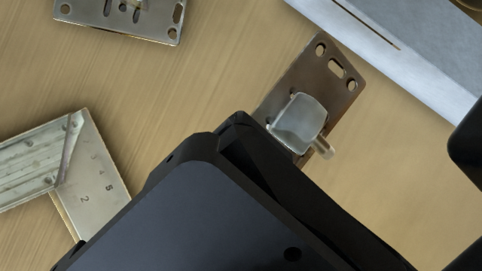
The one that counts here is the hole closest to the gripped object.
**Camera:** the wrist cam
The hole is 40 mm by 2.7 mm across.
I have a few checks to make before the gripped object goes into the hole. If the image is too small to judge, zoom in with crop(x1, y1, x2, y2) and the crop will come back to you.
crop(230, 0, 450, 220)
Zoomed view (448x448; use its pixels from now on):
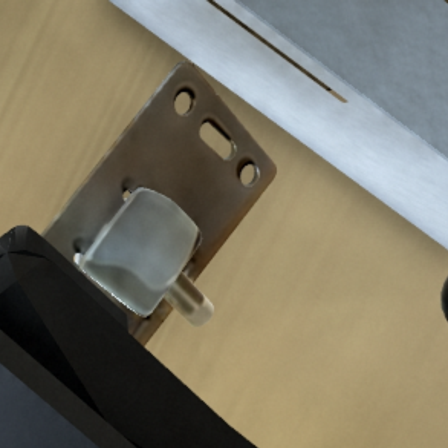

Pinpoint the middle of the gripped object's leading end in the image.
[234, 113]

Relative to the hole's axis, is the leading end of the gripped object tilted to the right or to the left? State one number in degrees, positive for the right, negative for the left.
3

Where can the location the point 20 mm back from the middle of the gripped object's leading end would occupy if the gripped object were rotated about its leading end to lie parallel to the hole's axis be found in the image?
[183, 186]

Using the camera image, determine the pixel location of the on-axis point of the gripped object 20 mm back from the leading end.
[180, 182]

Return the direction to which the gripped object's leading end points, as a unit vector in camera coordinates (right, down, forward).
[0.62, -0.79, 0.05]

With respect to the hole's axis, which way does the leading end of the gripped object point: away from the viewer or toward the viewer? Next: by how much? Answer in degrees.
7 deg away

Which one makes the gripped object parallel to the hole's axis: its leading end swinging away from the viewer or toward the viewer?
Toward

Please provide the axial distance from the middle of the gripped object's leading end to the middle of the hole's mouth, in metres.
0.018

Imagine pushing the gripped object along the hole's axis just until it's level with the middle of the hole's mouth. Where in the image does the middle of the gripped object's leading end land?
[280, 47]

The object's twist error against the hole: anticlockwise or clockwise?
The twist error is clockwise.

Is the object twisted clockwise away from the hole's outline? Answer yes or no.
Yes

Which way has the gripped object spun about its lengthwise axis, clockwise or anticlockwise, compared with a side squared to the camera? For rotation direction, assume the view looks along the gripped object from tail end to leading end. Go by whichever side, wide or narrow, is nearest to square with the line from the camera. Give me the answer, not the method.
Clockwise

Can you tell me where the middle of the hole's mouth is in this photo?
[262, 39]

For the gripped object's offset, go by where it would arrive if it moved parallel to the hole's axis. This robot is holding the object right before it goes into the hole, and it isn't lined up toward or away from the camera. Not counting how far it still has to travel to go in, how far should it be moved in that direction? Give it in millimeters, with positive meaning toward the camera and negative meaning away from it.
-2 mm

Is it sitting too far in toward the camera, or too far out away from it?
Too far in toward the camera

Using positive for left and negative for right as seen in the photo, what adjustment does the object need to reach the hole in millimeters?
+4 mm

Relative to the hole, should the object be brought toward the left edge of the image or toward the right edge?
It should be brought toward the left edge.

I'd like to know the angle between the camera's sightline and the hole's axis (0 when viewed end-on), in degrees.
74

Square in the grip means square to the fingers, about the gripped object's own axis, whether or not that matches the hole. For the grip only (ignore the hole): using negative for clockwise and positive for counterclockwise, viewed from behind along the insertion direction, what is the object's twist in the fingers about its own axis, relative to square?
-12°

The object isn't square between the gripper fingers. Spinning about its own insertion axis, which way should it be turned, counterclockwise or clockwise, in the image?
counterclockwise
